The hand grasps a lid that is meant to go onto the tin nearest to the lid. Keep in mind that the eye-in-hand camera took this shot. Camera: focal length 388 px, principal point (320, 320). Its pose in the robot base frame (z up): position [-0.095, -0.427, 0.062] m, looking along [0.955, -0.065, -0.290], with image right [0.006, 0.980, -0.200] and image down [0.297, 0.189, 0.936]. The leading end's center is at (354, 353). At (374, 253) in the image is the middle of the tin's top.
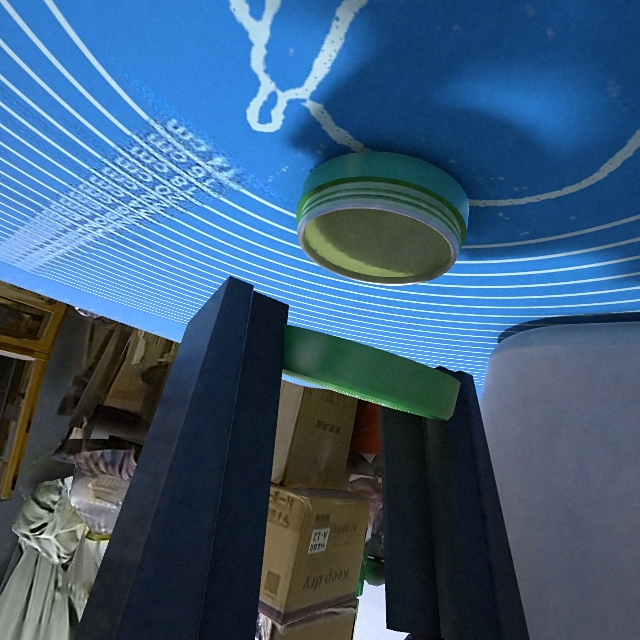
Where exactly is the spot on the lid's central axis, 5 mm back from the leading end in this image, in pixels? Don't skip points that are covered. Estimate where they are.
(347, 375)
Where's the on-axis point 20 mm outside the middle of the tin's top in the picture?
(360, 326)
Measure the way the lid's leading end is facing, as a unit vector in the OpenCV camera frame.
[0.29, -0.94, 0.15]
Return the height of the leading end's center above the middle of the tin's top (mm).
28.3 mm
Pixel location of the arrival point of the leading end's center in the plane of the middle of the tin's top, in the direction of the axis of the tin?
(374, 243)
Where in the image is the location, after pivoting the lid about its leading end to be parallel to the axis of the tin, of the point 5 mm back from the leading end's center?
(350, 375)
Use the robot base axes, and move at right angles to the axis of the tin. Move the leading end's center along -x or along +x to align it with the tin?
+x
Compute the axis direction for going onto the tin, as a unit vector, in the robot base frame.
[0.00, 0.00, -1.00]
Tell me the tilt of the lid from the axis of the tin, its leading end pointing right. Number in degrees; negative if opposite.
6
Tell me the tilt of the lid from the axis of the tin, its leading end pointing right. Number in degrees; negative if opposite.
6
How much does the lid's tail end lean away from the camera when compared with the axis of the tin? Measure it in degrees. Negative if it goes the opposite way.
8
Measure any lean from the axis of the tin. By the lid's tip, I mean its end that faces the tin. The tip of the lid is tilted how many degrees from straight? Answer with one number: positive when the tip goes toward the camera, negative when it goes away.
+8°
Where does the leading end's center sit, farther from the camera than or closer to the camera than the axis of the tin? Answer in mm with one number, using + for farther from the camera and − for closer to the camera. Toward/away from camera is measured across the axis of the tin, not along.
-5.2
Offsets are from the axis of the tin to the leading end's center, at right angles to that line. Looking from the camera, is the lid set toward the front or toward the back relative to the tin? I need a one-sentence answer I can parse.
It is set toward the front.
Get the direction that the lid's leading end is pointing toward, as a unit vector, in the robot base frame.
[-0.14, 0.10, -0.99]
